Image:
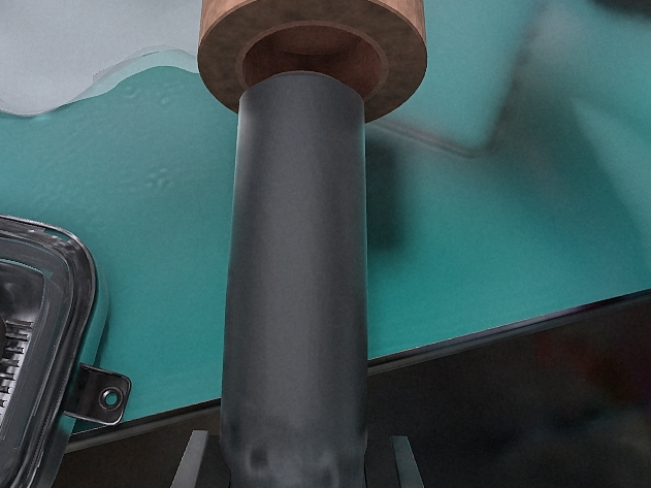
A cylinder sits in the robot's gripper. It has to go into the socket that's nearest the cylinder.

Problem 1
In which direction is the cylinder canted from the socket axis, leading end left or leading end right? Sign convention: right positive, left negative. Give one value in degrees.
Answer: 1
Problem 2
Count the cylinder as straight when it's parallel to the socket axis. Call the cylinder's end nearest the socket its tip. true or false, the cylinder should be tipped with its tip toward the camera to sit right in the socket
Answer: false
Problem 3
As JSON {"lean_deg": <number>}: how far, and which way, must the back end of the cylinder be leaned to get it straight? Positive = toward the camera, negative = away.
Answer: {"lean_deg": 8}
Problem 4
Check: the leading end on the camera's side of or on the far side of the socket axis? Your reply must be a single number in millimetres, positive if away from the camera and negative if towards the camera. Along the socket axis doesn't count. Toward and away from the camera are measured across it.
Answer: -0.4
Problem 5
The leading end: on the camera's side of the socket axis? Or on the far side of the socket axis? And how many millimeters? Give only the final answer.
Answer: 0.4 mm to the camera's side
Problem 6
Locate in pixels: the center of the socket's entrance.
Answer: (311, 73)
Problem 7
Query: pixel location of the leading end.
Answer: (302, 91)
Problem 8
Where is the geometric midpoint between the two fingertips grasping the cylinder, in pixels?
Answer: (298, 468)
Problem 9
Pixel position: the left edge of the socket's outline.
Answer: (242, 72)
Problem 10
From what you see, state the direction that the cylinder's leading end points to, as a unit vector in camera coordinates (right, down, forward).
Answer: [0.03, -0.97, 0.24]
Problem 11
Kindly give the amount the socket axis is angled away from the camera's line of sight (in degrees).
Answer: 54
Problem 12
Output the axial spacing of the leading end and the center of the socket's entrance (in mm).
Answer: 7.2
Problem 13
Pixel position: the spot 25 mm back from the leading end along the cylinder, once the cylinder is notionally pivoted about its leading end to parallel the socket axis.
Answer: (301, 164)
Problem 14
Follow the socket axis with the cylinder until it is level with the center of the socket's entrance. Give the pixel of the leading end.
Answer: (302, 72)
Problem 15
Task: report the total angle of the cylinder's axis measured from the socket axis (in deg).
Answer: 8
